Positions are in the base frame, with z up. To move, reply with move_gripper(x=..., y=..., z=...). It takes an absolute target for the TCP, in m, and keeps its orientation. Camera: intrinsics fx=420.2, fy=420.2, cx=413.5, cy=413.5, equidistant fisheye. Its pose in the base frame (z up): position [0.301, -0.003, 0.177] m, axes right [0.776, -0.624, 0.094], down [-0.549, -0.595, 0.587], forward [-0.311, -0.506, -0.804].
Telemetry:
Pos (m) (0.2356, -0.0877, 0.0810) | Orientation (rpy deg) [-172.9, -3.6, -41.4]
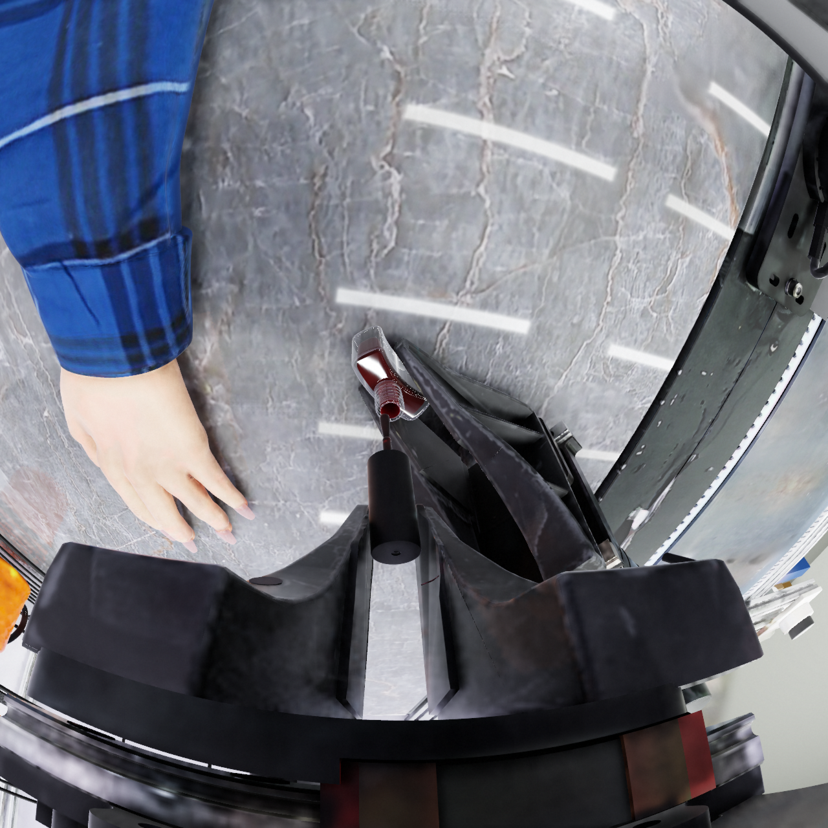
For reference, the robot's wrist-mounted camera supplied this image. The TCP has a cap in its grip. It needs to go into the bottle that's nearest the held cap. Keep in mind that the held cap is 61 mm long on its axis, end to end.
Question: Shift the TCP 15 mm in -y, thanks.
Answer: move_gripper(x=0.2356, y=-0.1027, z=0.0810)
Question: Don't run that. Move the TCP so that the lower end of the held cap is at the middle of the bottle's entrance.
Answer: move_gripper(x=0.2376, y=-0.0892, z=0.0778)
